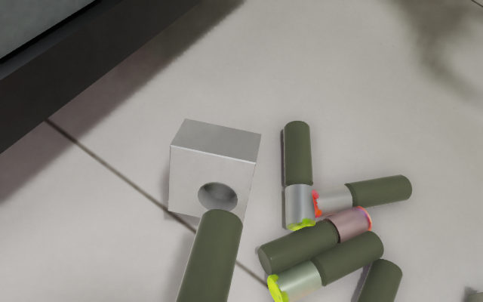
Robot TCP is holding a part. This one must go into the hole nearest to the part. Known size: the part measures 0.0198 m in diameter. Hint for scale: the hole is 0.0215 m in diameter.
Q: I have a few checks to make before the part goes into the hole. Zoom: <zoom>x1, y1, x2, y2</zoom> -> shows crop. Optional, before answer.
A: <zoom>110, 72, 340, 302</zoom>
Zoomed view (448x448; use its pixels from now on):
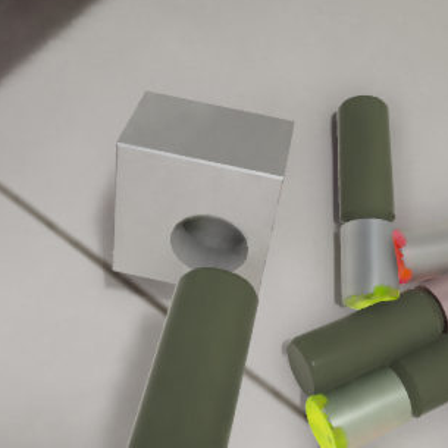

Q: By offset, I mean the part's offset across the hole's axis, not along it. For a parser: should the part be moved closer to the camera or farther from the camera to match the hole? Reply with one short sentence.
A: It should be moved farther from the camera.

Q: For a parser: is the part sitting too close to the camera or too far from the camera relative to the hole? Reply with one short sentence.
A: It is too close to the camera.

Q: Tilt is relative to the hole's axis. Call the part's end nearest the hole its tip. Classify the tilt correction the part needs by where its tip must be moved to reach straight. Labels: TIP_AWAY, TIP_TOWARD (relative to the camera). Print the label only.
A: TIP_AWAY

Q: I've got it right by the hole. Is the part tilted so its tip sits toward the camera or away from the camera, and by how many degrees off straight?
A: Tip toward the camera, 16°
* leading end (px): (219,287)
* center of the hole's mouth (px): (209,245)
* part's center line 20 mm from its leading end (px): (198,367)
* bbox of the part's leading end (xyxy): [180, 265, 259, 307]
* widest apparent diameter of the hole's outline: 80 px
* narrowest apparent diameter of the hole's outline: 58 px
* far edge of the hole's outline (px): (201,273)
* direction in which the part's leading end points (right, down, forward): [0.19, -0.76, 0.63]
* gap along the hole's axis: 23 mm
